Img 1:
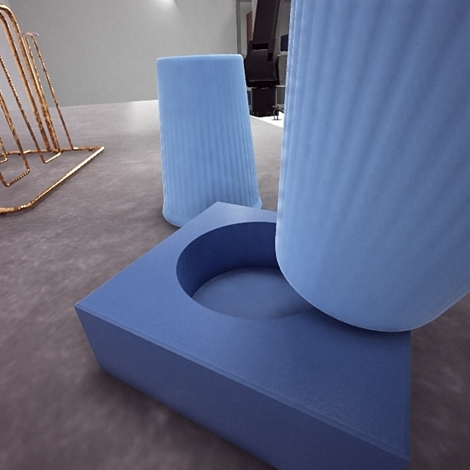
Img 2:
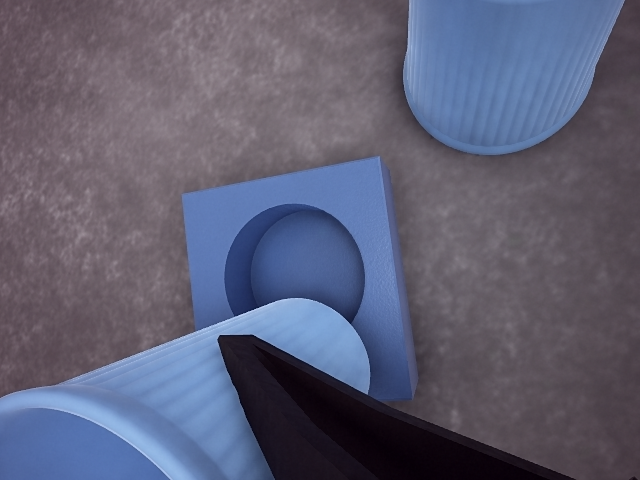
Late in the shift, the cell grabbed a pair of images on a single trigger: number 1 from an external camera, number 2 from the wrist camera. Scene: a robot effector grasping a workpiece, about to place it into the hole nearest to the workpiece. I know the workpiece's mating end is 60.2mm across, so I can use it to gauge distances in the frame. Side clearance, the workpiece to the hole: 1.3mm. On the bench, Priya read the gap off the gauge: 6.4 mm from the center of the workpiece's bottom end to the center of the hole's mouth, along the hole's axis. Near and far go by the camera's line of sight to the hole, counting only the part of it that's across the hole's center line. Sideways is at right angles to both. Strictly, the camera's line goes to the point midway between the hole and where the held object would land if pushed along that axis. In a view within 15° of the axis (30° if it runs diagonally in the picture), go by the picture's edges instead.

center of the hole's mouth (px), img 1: (257, 258)
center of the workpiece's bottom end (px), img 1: (354, 260)
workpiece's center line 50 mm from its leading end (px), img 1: (429, 107)
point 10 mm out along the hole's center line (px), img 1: (257, 236)
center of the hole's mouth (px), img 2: (291, 277)
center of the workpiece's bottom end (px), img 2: (304, 362)
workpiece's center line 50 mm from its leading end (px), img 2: (238, 432)
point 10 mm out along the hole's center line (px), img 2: (282, 278)
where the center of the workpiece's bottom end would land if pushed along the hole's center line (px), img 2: (309, 359)
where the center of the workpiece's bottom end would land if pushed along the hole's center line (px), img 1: (351, 276)

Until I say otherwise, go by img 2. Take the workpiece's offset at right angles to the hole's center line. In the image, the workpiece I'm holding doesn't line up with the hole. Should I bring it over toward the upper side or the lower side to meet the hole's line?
upper

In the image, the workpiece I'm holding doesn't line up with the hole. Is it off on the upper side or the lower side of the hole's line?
lower

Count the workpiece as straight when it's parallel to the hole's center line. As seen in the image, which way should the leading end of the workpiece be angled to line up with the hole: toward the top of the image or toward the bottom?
bottom

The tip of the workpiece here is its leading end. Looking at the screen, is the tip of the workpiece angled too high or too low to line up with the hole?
Too high

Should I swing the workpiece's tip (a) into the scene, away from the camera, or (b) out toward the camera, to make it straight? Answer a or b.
a

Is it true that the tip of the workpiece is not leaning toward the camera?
No

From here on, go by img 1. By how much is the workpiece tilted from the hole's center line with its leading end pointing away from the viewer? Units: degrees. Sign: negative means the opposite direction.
9.2

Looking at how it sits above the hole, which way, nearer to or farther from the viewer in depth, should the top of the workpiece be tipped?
Away from the viewer
